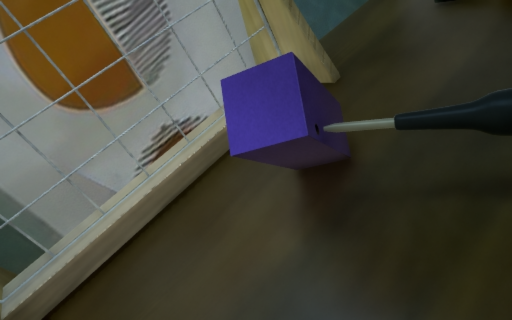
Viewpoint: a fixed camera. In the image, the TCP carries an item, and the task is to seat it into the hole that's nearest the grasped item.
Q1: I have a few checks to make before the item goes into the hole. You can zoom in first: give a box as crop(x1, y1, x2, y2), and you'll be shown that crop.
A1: crop(290, 70, 390, 170)
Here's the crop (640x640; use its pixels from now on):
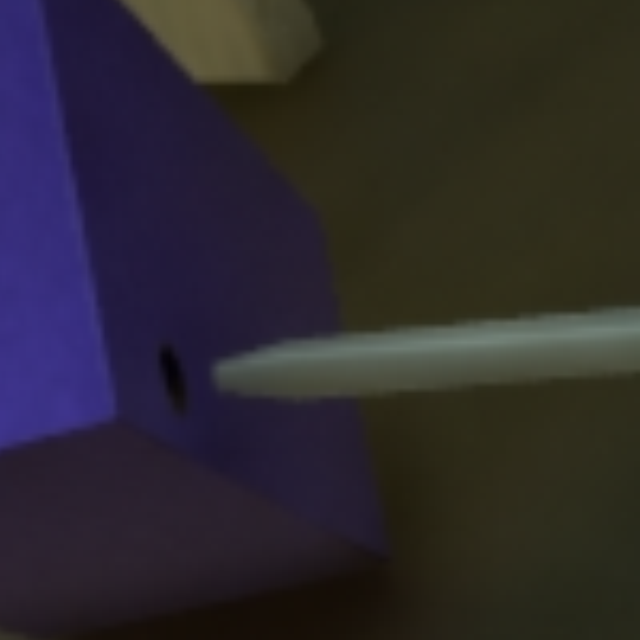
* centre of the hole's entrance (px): (174, 379)
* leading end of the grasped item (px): (217, 376)
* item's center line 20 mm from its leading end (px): (472, 354)
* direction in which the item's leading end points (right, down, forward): [-0.91, 0.05, 0.41]
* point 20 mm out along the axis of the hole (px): (427, 310)
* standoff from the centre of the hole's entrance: 2 mm
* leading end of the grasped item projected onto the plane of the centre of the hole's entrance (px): (197, 382)
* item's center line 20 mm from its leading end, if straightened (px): (464, 310)
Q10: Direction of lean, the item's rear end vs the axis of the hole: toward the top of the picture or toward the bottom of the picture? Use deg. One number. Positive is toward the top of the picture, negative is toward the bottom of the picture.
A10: -10
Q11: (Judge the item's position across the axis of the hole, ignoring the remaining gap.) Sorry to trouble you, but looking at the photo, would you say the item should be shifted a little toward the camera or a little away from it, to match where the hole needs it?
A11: toward
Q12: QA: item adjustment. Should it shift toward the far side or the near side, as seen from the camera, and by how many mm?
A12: Near side, 7 mm
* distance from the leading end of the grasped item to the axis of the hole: 7 mm
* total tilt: 10°
